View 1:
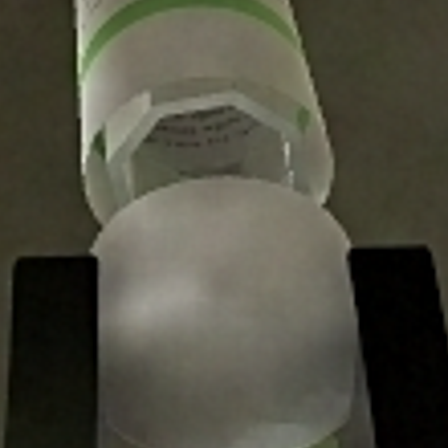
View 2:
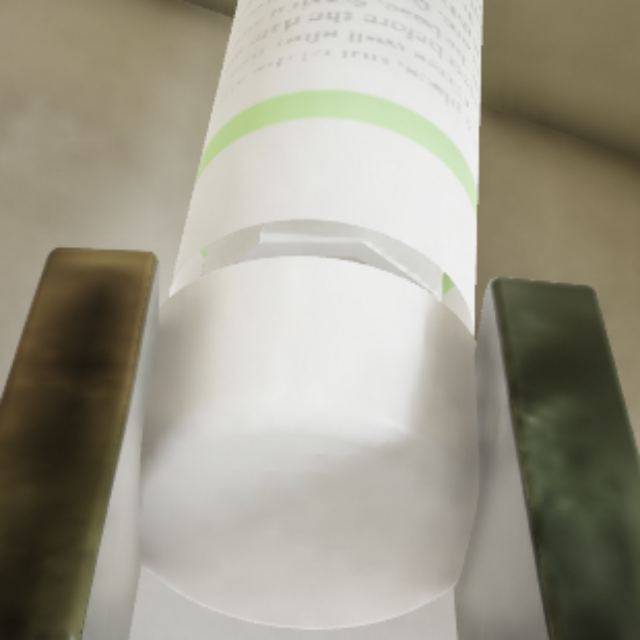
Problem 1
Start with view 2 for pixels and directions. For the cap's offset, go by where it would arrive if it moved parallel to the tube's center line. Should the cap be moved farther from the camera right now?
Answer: Yes

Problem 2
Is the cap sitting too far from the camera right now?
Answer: No

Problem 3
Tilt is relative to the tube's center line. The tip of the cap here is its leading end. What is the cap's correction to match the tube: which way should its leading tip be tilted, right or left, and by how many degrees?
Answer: Right, 2 degrees

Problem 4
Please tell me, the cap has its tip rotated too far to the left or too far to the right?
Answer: Too far to the left.
